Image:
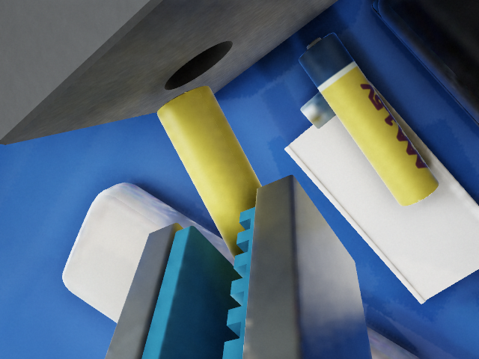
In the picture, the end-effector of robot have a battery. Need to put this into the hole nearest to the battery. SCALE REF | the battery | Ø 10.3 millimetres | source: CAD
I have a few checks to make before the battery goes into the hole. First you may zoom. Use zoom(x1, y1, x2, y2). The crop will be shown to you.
zoom(20, 0, 300, 280)
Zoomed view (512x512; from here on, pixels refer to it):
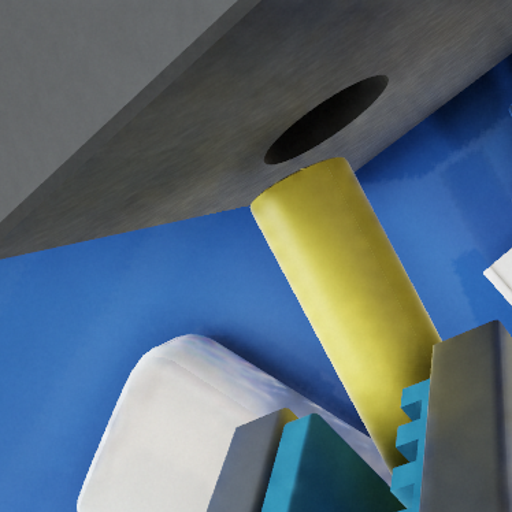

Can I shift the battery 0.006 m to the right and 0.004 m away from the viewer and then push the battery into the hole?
Not yet. Swing the battery's rear end 6 deg to the right, pivoting on its leading end. Then make that move, and guide it straight in.

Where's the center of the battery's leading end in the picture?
x=296, y=180

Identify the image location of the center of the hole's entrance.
x=326, y=121

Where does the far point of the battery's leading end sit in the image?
x=303, y=188

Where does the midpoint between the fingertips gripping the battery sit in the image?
x=424, y=463

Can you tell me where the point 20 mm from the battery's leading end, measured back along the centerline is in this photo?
x=395, y=367

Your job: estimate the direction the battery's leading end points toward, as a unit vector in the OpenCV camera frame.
[-0.47, -0.88, -0.04]

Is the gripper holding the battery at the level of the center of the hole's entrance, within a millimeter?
No

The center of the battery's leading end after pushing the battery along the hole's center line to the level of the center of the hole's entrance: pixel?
x=273, y=145

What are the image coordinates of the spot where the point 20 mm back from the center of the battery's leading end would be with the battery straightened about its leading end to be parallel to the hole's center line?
x=414, y=356
